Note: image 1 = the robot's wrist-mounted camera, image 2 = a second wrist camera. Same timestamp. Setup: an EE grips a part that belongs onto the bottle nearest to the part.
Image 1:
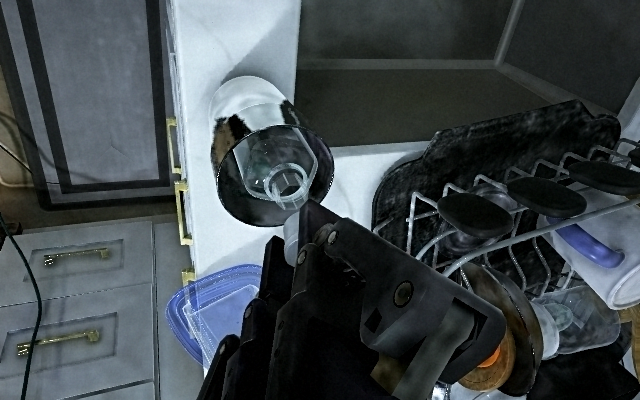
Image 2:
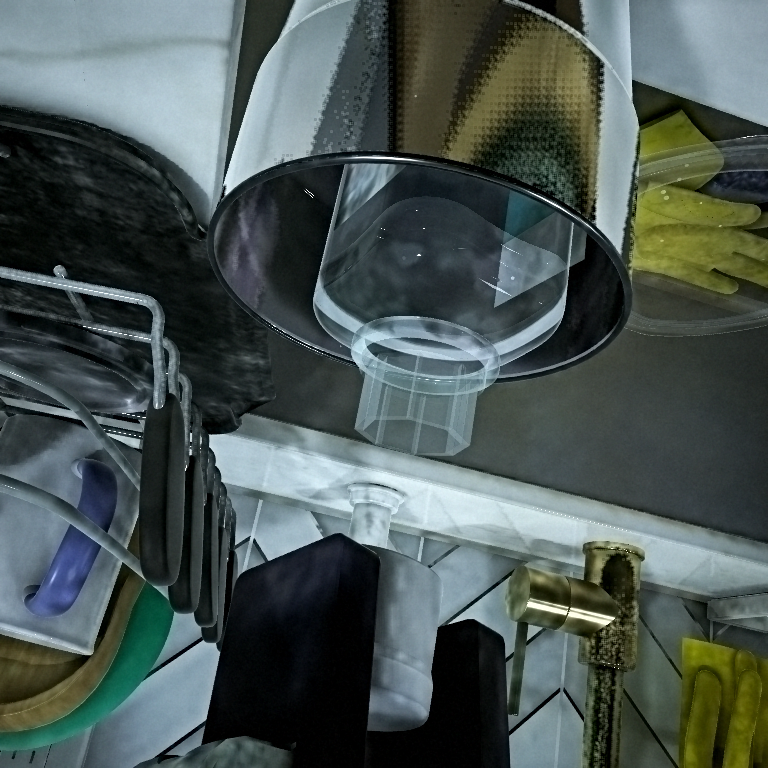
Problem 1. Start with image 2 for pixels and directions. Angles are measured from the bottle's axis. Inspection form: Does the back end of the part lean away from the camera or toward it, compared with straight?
The back end leans 12° toward the camera.

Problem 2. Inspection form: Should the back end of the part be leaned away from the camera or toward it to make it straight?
The back end should be leaned 12° away from the camera.
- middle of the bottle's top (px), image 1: (292, 197)
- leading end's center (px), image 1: (306, 227)
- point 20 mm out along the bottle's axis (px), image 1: (304, 220)
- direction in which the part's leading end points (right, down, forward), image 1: [-0.12, -0.61, 0.78]
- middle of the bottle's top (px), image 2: (411, 437)
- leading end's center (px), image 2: (365, 575)
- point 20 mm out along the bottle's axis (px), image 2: (390, 564)
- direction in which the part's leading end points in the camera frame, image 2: [0.16, -0.81, 0.57]
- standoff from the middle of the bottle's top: 0.022 m
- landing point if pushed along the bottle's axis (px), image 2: (390, 434)
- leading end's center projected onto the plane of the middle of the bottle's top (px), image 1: (294, 201)
